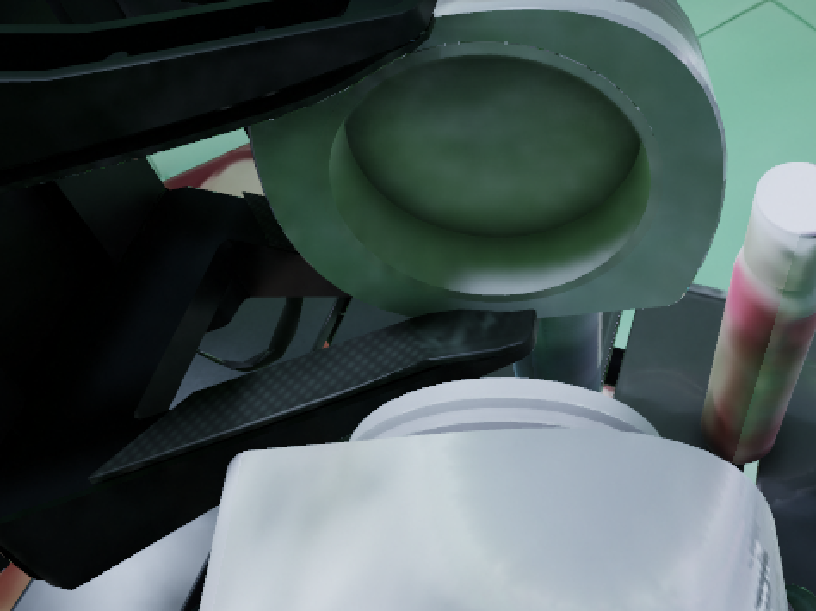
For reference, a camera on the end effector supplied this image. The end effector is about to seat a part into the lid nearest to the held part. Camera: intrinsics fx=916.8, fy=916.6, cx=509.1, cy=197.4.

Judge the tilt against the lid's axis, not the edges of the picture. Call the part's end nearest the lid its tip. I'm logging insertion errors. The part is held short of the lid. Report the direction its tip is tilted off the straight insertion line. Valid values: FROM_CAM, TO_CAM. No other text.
TO_CAM

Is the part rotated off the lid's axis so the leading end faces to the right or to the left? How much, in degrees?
Left, 1 deg

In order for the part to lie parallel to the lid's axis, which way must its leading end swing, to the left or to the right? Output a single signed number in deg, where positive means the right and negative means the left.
1

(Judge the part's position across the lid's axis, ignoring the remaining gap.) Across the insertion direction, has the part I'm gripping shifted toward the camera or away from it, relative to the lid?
It has shifted away from the camera.

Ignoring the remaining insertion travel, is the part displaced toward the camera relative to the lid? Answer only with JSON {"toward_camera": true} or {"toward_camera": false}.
{"toward_camera": false}
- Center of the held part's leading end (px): (506, 465)
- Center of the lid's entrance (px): (489, 189)
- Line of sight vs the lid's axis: 42 deg
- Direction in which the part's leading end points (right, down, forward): [0.01, -0.72, 0.70]

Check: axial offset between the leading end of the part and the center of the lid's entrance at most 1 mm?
No
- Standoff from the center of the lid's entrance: 25.0 mm
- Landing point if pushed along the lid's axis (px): (512, 296)
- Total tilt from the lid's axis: 3 deg
